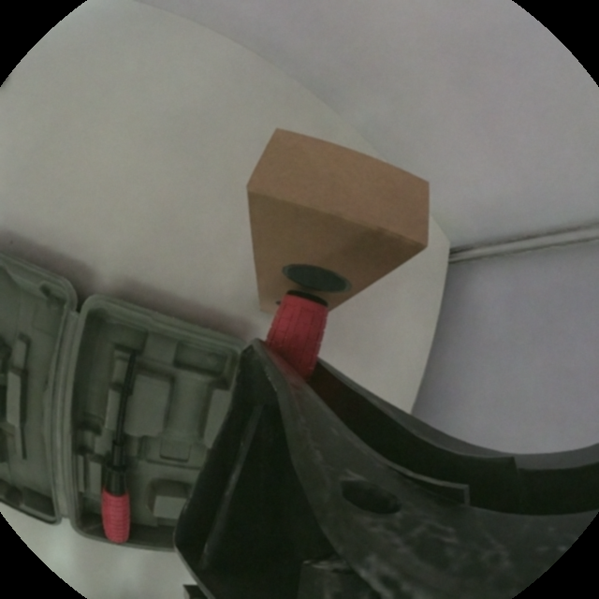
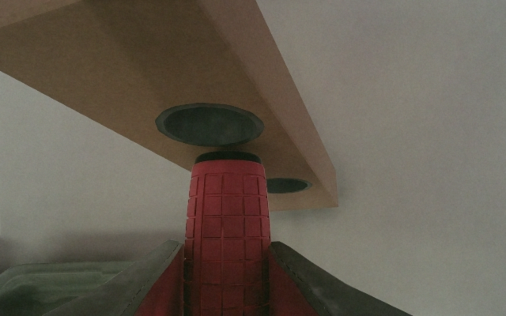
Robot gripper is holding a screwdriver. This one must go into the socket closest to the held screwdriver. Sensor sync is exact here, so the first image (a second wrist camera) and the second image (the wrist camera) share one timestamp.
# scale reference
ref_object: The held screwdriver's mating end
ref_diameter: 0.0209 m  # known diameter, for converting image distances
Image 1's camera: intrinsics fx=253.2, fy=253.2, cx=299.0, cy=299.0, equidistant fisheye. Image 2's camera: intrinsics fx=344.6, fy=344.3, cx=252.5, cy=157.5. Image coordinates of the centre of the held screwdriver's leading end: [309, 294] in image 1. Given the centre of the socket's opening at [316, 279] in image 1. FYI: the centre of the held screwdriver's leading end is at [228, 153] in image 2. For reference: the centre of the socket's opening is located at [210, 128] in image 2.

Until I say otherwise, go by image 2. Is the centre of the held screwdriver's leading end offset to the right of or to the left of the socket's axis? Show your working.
Leading end at [228, 153], socket at [210, 128]
Gap along the axis ≈ 2.9 mm
Pushed straight in, it lands at [228, 143]
Its miss has a component of 18.4 px right
Scale that way ≈ 3.89 px/mm
Offset = 18.4 / 3.89 = 4.7 mm
Final answer: Right
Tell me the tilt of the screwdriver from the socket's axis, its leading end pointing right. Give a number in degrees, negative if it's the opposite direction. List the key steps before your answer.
Leading end at [228, 153]
30 mm back along its center line: [228, 269]
If it were straight, that would be at [226, 270]
The difference has a component of 2.3 px right
At about 4.06 px/mm, that's 2.3 / 4.06 = 0.6 mm
Its tail end leans asin(0.6 / 30) = 1° that way, so its leading end points left
Final answer: -1
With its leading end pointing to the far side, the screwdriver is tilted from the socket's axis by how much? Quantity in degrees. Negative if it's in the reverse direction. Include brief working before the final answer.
If it were straight, the screwdriver would be seen about 70° from end-on
It's seen about 78° from end-on
Its tail end leans 78 - 70 = 8° to the far side, so its leading end points to the near side
Final answer: -8
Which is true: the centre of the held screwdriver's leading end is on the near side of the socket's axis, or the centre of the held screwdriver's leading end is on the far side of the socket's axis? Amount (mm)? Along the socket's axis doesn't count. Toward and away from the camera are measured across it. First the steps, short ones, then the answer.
Image 2: leading end at [228, 153], socket at [210, 128]
Image 1: leading end at [309, 294], socket at [316, 279]
Let g be the gap along the axis, d the offset away from image 2's camera, and s the offset to the right in image 2
s ≈ 4.7 mm
In image 2 it looks 6.7 mm out along the axis: 0.92 g + 0.4 d - 0.01 s = 6.7
In image 1 it looks -1.4 mm across the axis (right is positive): -0.54 d + 0.84 s = -1.4
Solving: g = 3.0 mm, d = 9.9 mm
Final answer: Far side, 9.9 mm
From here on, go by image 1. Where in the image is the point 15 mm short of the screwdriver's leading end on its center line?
[297, 329]
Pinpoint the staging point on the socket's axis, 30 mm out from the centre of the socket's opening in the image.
[294, 361]
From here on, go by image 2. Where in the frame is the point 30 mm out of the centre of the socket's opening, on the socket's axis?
[205, 255]
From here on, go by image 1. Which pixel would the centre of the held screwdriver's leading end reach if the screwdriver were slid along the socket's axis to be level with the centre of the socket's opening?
[310, 287]
